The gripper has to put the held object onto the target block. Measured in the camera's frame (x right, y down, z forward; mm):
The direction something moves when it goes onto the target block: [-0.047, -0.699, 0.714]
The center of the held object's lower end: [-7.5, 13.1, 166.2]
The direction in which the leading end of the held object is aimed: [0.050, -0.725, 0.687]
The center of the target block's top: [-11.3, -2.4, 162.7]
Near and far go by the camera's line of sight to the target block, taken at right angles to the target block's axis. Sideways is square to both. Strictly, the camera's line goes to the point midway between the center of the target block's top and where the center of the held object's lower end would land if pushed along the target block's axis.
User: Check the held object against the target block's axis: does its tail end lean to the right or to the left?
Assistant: Left

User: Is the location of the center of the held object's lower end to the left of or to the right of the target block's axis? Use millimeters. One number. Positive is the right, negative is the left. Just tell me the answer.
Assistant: 3.9

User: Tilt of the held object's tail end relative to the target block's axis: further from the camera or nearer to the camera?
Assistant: Further

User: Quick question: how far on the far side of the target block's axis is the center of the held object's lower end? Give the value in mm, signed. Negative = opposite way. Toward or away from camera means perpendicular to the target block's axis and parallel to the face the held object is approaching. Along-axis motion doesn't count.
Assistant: 13.4
